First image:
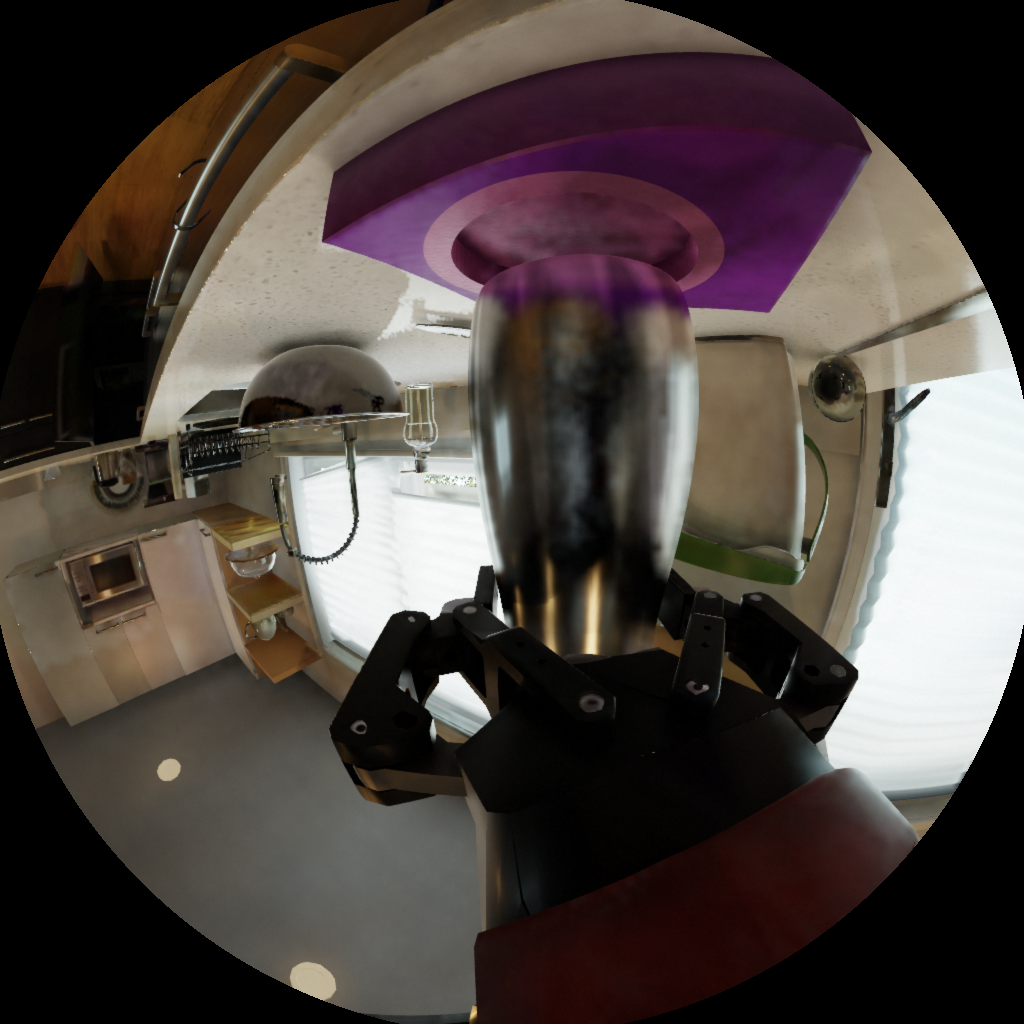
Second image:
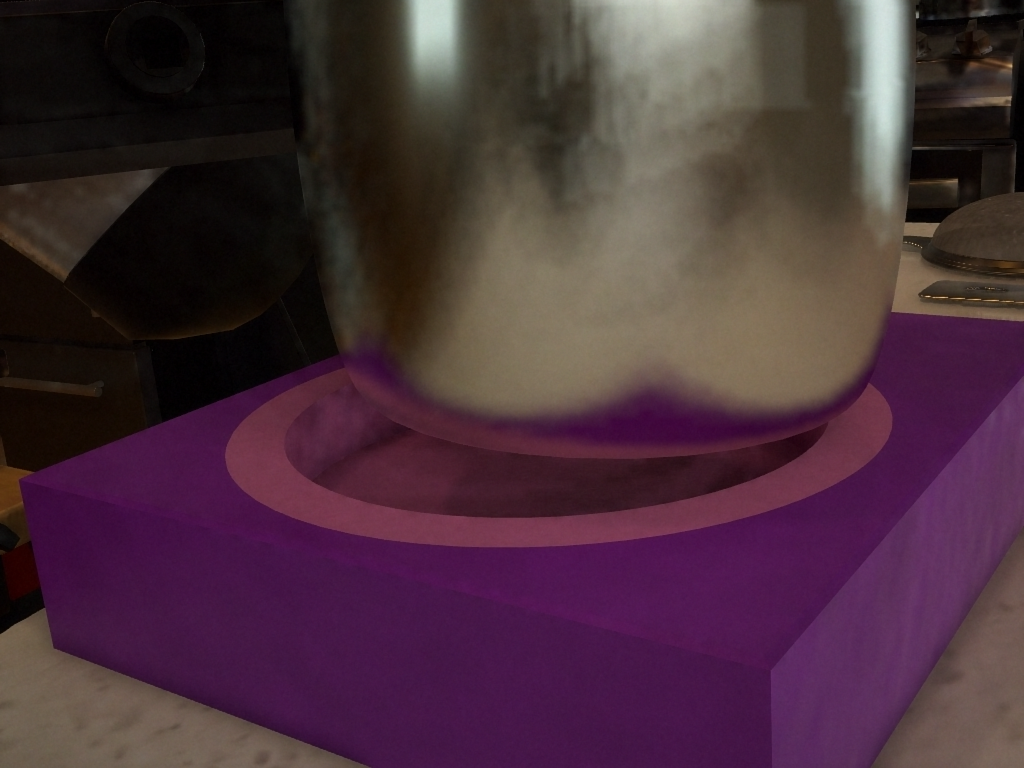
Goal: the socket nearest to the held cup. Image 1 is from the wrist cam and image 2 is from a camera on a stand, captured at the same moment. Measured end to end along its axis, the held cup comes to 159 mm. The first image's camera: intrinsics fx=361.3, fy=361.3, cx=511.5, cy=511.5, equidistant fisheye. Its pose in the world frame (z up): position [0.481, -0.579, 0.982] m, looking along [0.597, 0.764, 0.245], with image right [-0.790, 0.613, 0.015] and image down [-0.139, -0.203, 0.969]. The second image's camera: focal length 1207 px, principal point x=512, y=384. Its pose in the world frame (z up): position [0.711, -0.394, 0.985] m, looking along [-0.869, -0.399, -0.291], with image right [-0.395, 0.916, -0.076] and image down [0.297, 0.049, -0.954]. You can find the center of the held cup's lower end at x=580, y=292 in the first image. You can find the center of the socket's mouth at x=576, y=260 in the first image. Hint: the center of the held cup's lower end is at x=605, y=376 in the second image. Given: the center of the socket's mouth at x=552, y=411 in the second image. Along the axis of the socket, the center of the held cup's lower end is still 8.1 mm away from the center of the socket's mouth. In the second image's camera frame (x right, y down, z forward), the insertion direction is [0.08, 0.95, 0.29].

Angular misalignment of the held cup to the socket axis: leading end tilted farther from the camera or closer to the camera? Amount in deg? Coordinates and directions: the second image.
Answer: 0°
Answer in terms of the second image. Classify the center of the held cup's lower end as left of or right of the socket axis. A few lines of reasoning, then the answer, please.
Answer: Leading end at x=605, y=376, socket at x=552, y=411
Gap along the axis ≈ 8.1 mm
Pushed straight in, it lands at x=608, y=425
Its miss has a component of 55.1 px right
Scale that way ≈ 6.24 px/mm
Offset = 55.1 / 6.24 = 8.8 mm
=> Right
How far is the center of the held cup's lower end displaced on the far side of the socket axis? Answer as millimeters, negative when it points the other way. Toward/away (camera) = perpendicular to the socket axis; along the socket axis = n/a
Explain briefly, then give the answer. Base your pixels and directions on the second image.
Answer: The second image: leading end at x=605, y=376, socket at x=552, y=411
The first image: leading end at x=580, y=292, socket at x=576, y=260
Let g be the gap along the axis, d the offset away from the second image's camera, and s the offset to the right in the second image
s ≈ 8.8 mm
In the second image it looks 4.9 mm out along the axis: 0.95 g + 0.32 d - 0.01 s = 4.9
In the first image it looks 0.9 mm across the axis (right is positive): 0.66 d + 0.75 s = 0.9
Solving: g = 8.2 mm, d = -8.6 mm
=> -8.6
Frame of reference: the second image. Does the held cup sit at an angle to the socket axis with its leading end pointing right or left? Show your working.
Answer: Leading end at x=605, y=376
50 mm back along its center line: x=604, y=40
If it were straight, that would be at x=587, y=41
The difference has a component of 17.1 px right
At about 7.03 px/mm, that's 17.1 / 7.03 = 2.4 mm
Its rear end leans asin(2.4 / 50) = 3° that way, so its leading end points left
=> Left
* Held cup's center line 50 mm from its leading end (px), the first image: x=587, y=418
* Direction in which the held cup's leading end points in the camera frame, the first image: [-0.05, -0.96, -0.27]
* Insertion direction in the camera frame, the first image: [-0.01, -0.97, -0.25]
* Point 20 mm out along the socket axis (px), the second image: x=544, y=292
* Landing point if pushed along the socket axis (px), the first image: x=579, y=273
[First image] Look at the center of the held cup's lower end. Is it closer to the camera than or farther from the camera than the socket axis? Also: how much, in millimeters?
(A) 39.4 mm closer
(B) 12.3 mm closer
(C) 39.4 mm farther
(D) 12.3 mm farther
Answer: D
